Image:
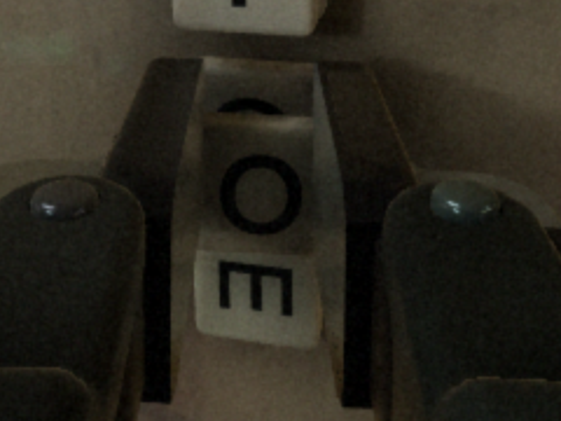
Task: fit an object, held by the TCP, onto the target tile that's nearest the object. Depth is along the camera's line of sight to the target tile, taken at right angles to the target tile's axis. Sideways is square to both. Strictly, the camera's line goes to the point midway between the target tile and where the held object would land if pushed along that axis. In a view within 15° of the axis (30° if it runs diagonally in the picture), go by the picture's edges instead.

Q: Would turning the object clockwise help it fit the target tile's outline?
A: No.
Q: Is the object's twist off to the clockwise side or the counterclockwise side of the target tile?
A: clockwise
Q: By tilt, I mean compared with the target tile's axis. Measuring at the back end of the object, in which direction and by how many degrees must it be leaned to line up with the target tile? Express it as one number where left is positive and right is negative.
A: +9°
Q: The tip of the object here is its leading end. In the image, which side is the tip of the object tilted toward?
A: Left
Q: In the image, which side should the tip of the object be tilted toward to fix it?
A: Right
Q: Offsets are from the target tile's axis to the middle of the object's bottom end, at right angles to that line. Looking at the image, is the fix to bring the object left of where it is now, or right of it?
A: The fix is to bring it left.
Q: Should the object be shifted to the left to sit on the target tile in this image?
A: Yes
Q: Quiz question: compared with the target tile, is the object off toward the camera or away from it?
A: Away from it
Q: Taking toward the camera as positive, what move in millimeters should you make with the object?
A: 3.8 mm
